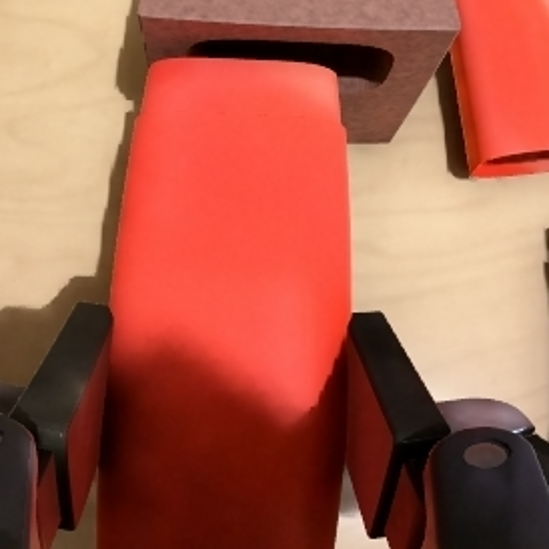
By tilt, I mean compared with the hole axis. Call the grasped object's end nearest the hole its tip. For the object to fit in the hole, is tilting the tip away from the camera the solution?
No

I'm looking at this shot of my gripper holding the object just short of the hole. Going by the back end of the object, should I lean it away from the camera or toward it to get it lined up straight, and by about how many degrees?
Away from the camera, 5°

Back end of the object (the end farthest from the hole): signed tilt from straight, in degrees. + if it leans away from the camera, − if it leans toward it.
-5°

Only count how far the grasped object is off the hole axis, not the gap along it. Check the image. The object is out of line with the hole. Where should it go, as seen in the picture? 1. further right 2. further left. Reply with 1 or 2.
1

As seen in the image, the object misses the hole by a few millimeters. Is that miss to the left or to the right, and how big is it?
To the left, 10 mm

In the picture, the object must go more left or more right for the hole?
More right
